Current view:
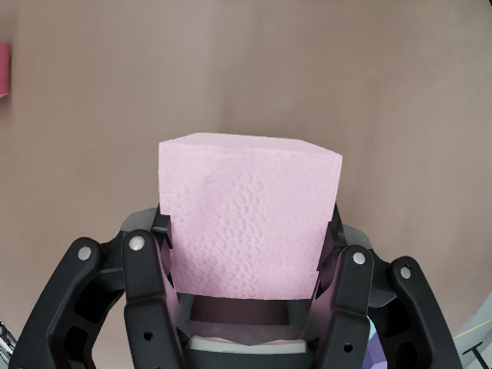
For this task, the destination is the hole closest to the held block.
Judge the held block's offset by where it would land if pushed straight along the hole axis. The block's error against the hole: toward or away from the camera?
Away

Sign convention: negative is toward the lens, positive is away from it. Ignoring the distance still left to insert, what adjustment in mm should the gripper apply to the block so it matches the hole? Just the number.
-1.4

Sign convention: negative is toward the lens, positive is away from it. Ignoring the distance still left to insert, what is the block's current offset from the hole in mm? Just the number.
1.4

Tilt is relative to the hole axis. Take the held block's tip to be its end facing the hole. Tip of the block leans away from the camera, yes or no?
No

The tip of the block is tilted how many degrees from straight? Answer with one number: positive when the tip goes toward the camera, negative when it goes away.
+16°

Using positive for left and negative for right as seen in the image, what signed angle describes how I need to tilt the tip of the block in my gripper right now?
2°

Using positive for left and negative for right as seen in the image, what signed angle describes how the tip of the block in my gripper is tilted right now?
-2°

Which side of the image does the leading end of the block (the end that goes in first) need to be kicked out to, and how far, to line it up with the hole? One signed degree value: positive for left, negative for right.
2°

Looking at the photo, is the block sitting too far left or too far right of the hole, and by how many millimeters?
Too far left, 2.6 mm

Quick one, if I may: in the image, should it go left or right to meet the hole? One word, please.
right
